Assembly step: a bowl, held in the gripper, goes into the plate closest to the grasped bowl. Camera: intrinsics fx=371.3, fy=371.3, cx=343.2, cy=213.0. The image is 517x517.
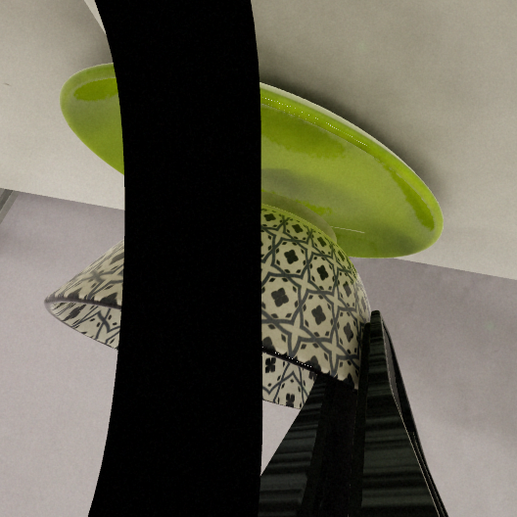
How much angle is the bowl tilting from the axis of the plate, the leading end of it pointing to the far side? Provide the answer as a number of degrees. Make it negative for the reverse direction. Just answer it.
14
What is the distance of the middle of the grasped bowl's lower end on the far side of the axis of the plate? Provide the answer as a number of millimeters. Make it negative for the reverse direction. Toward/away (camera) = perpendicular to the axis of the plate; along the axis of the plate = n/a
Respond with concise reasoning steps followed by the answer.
Leading end at [279, 228], plate at [261, 199]
Gap along the axis ≈ 8.0 mm
Pushed straight in, it lands at [284, 212]
Its miss has a component of 4.2 px to the far side
Scale that way ≈ 0.67 px/mm
Offset = 4.2 / 0.67 = 6.3 mm
Answer: 6.3
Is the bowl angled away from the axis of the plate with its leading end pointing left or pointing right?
right
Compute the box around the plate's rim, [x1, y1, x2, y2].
[69, 78, 433, 257]
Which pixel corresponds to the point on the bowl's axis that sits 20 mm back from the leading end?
[263, 267]
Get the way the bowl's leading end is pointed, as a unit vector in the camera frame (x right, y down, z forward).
[0.24, -0.80, 0.55]
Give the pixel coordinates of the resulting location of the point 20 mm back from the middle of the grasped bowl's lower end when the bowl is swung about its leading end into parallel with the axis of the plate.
[264, 271]
